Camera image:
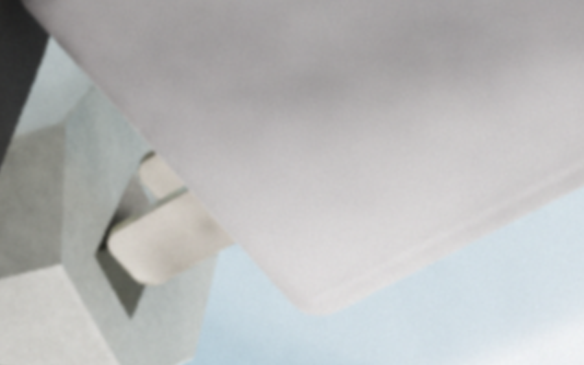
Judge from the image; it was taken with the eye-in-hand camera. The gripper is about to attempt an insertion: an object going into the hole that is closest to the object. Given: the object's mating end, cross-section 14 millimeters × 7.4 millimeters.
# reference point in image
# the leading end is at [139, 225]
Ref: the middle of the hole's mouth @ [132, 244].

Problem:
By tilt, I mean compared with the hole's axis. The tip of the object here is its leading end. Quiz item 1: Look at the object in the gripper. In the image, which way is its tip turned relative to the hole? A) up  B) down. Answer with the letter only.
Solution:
B
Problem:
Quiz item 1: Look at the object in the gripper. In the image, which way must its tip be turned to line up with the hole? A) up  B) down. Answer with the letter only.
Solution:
A
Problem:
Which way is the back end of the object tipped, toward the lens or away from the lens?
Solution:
Toward the lens
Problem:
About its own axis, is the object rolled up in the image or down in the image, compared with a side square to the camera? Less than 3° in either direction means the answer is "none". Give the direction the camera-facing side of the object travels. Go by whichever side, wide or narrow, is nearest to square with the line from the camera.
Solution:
Down
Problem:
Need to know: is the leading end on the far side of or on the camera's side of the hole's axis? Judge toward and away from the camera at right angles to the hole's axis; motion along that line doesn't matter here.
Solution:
Camera's side
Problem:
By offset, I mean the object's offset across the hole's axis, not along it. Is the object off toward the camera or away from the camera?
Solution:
toward the camera
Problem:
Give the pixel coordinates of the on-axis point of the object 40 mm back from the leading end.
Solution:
[463, 38]
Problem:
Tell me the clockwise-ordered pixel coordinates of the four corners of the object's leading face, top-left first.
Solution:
[132, 162], [176, 210], [145, 292], [98, 241]
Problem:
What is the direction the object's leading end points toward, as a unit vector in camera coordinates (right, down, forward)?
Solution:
[-0.74, 0.45, 0.50]
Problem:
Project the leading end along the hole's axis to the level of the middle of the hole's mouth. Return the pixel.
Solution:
[105, 234]
